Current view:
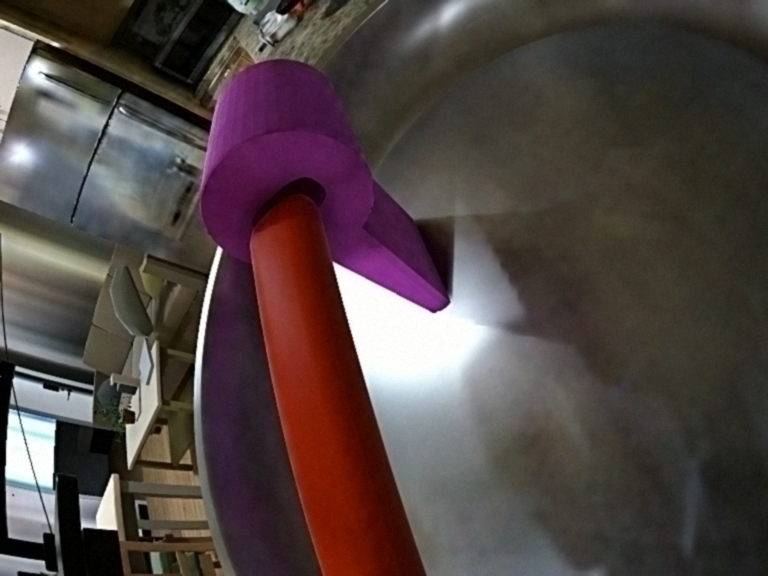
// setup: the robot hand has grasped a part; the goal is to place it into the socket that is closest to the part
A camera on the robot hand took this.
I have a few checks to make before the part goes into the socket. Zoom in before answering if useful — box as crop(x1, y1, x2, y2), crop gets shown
crop(130, 140, 410, 420)
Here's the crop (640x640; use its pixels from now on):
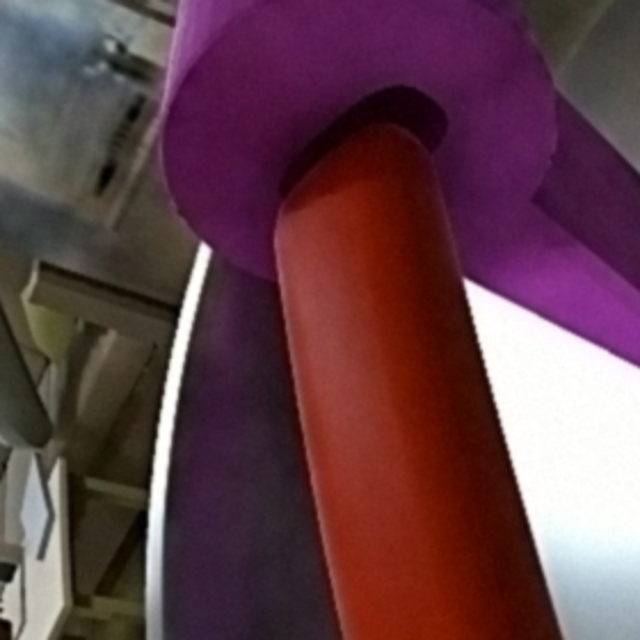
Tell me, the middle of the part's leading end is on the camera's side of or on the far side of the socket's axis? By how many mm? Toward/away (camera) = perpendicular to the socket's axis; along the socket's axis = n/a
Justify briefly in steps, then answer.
Leading end at (345, 161), socket at (362, 157)
Gap along the axis ≈ 0.6 mm
Pushed straight in, it lands at (344, 157)
Its miss has a component of 1.8 px towards the camera
Scale that way ≈ 7.96 px/mm
Offset = 1.8 / 7.96 = 0.2 mm
Final answer: 0.2 mm to the camera's side
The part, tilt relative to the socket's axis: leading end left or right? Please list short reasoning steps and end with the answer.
Leading end at (345, 161)
30 mm back along its center line: (399, 434)
If it were straight, that would be at (383, 430)
The difference has a component of 14.8 px right
At about 13.54 px/mm, that's 14.8 / 13.54 = 1.1 mm
Its rear end leans asin(1.1 / 30) = 2° that way, so its leading end points left
Final answer: left
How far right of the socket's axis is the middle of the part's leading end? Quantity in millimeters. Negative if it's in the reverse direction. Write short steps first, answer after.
Leading end at (345, 161), socket at (362, 157)
Gap along the axis ≈ 0.6 mm
Pushed straight in, it lands at (344, 157)
Its miss has a component of 17.4 px left
Scale that way ≈ 10.43 px/mm
Offset = 17.4 / 10.43 = 1.7 mm
Final answer: -1.7
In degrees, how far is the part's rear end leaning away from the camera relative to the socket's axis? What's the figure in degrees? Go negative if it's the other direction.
+2
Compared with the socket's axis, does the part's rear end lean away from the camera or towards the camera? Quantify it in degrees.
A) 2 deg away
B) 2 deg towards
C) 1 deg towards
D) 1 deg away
A
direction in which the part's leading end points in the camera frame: [-0.30, -0.79, 0.54]
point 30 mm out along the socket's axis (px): (405, 421)
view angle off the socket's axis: 40 deg
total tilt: 3 deg
